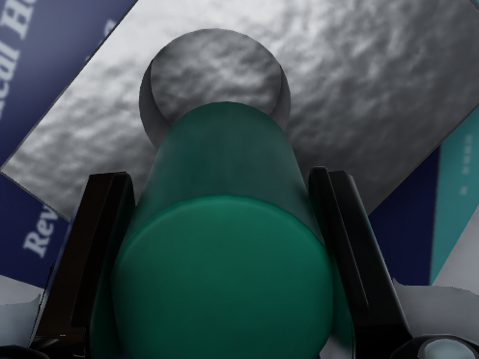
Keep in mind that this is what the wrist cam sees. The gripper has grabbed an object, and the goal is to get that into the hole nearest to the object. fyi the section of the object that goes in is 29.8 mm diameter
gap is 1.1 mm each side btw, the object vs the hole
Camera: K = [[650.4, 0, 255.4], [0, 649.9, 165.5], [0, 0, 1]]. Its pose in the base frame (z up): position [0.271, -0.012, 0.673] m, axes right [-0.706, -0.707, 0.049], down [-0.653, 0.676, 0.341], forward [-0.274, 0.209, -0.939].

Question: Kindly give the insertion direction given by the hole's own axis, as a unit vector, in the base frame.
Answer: [0.00, 0.00, -1.00]

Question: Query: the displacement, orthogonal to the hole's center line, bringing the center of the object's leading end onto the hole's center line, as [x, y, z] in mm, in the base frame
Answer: [11.2, -8.3, 0.0]

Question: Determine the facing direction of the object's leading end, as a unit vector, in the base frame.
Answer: [-0.04, 0.03, -1.00]

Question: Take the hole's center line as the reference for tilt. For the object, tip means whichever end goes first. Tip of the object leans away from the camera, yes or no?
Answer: Yes

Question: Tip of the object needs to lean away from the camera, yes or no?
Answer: No

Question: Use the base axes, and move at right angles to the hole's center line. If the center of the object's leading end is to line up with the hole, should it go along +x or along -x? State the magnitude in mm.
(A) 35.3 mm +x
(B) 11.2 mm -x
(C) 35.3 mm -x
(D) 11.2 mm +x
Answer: D

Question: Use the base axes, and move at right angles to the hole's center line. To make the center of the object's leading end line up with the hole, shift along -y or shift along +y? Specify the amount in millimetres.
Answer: 8.3 mm -y

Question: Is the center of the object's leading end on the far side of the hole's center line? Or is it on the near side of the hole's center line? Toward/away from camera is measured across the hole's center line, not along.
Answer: far side

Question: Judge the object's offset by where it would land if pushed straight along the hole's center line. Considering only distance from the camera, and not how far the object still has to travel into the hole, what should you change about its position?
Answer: Move it closer to the camera

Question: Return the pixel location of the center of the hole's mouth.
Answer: (215, 105)

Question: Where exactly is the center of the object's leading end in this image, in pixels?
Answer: (226, 168)

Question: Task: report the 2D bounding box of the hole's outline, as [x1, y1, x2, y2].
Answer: [138, 28, 290, 175]

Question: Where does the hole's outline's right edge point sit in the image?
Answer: (291, 105)

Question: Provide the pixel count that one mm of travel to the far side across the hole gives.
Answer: 4.6

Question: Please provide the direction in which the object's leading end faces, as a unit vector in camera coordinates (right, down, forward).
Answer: [-0.04, -0.29, 0.96]

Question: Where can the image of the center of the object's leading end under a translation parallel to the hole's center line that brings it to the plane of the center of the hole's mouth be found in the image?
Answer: (226, 166)

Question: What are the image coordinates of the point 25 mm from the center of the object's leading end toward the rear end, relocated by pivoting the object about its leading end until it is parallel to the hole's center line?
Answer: (226, 215)

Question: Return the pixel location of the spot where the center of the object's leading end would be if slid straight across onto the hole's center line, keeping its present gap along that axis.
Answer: (215, 106)
